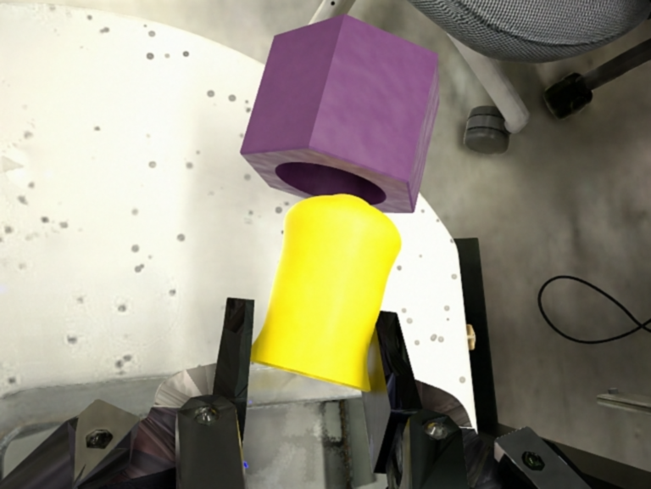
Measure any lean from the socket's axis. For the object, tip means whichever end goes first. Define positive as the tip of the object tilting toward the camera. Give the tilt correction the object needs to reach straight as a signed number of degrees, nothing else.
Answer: 3
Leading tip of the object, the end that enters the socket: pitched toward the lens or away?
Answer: Away
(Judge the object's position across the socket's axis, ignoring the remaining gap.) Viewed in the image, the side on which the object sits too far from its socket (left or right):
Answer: Right
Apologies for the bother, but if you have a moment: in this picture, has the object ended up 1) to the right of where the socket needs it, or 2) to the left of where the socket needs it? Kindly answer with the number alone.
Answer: 1
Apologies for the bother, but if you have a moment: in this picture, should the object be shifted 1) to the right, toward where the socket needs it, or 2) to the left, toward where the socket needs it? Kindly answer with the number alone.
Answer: 2
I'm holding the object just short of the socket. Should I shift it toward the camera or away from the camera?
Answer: I should shift it away from the camera.
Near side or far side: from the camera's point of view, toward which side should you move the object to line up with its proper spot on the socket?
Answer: Far side
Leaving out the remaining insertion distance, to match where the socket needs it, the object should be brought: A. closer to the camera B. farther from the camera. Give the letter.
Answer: B
